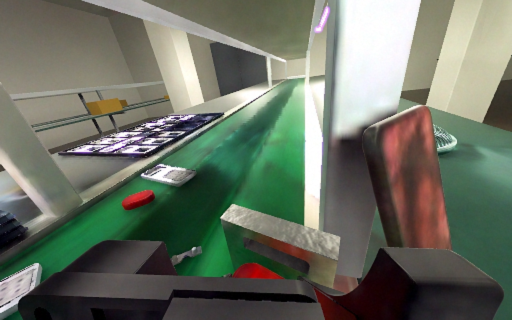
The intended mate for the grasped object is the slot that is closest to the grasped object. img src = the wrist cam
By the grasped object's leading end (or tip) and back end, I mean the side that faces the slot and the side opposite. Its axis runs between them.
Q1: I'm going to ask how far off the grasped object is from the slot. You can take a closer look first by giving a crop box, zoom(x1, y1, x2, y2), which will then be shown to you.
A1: zoom(210, 180, 350, 320)
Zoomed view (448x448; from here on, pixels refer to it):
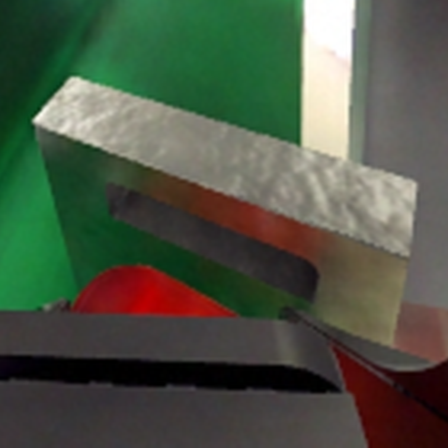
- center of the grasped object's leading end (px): (202, 304)
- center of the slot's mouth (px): (202, 237)
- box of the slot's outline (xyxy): [104, 183, 318, 298]
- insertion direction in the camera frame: [0.46, -0.45, 0.77]
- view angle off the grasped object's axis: 64°
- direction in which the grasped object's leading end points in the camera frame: [0.47, -0.44, 0.77]
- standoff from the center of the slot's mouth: 9 mm
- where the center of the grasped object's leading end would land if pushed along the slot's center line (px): (214, 273)

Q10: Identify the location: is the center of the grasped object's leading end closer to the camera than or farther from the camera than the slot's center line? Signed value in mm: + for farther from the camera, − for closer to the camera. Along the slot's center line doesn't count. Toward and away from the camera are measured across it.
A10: 12

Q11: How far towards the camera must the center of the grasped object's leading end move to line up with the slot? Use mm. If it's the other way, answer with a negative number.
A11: 12

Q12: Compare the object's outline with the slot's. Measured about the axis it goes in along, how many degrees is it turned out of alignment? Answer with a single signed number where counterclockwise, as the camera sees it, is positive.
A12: -8 degrees

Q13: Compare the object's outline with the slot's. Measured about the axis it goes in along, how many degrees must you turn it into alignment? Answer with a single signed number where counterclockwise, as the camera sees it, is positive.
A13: +8 degrees
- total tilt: 1°
